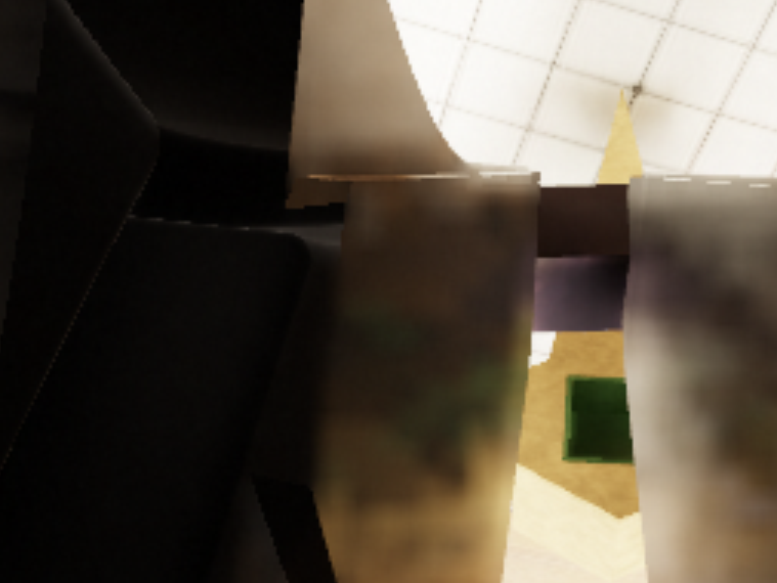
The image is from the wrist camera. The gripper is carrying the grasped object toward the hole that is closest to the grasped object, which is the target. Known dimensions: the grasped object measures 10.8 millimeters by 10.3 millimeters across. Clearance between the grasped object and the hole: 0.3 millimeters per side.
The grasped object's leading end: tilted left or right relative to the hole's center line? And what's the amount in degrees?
0°
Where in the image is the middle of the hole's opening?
(621, 419)
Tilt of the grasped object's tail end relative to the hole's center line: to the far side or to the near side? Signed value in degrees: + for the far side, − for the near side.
+1
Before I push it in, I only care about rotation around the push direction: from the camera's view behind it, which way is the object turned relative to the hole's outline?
Counterclockwise
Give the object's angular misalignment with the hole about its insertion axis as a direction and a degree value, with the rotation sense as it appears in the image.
anticlockwise 7 deg
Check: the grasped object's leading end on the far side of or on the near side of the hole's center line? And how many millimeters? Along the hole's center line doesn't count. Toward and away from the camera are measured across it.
far side, 3.5 mm
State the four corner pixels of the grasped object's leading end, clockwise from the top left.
(520, 261), (620, 259), (633, 330), (526, 334)
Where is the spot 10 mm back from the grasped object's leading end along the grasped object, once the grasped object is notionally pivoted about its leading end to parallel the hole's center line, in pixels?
(580, 229)
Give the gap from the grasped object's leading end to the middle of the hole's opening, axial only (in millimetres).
17.0 mm
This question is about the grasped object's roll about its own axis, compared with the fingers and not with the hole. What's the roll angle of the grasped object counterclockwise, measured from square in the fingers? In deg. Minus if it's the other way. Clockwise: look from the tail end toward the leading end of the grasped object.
+6
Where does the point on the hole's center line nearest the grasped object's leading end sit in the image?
(634, 327)
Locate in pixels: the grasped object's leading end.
(575, 295)
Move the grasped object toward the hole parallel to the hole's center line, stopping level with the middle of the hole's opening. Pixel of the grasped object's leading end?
(568, 390)
